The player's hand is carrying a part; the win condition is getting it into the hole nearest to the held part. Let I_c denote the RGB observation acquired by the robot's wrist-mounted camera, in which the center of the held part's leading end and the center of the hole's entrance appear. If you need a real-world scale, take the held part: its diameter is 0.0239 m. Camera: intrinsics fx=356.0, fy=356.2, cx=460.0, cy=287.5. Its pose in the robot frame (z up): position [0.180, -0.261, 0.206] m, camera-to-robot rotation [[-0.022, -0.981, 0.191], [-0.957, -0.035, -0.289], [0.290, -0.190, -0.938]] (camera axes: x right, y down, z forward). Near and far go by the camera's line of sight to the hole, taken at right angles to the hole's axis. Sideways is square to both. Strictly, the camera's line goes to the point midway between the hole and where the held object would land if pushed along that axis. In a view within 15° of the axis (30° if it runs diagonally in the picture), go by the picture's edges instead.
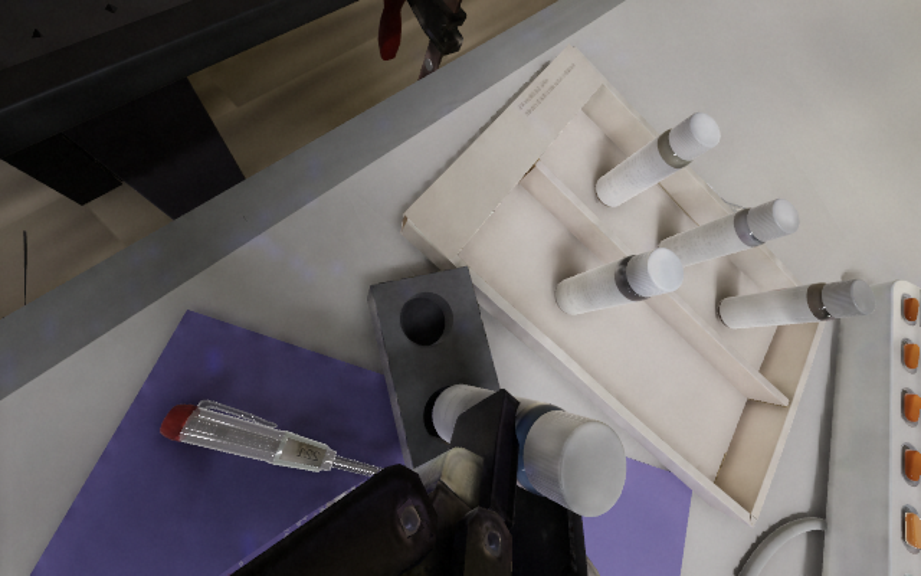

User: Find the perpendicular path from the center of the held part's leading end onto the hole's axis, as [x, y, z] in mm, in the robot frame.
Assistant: [-2.8, -1.0, 0.0]
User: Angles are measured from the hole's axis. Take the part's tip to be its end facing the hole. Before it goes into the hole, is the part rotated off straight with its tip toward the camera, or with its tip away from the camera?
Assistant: It's rotated with its tip toward the camera.
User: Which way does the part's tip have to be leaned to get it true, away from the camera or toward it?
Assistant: Away
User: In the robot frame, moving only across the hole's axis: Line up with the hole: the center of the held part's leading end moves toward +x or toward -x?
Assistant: -x
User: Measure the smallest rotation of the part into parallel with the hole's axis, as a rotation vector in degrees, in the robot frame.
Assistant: [-8, 2, 0]
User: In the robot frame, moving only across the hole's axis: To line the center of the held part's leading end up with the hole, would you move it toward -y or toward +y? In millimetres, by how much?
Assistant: -y, 1.0 mm
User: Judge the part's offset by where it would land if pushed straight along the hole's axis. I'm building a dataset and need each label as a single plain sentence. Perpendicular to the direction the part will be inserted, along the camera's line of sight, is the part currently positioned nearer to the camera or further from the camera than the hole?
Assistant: It is positioned nearer to the camera.
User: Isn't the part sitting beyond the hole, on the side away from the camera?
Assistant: No
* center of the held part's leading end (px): (456, 412)
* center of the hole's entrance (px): (451, 414)
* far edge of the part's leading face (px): (478, 423)
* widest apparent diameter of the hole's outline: 59 px
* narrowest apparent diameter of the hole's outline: 53 px
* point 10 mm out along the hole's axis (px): (457, 418)
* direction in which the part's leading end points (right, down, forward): [-0.42, 0.15, 0.89]
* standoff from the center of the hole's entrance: 13.3 mm
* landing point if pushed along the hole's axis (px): (448, 408)
